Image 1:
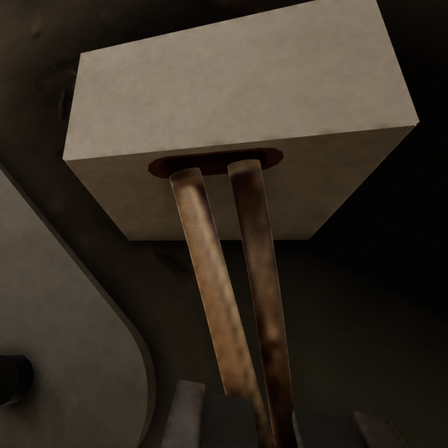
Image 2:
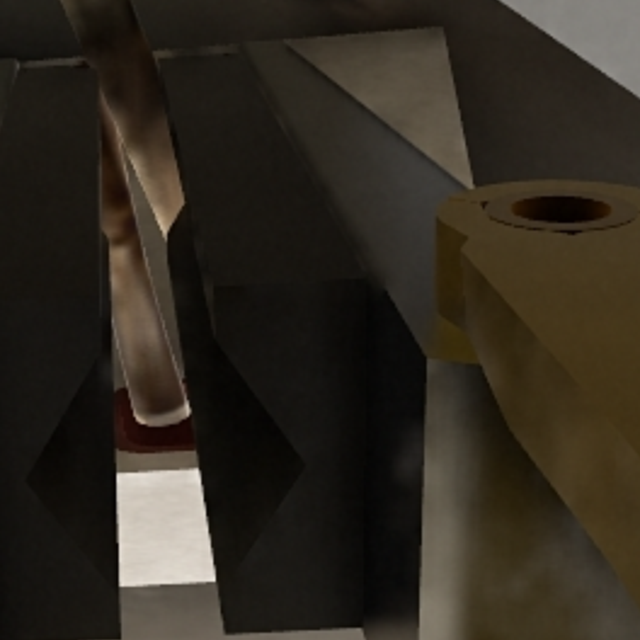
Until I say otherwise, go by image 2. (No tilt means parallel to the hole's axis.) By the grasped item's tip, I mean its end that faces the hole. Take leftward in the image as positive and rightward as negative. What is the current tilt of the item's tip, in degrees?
-8°

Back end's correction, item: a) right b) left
a
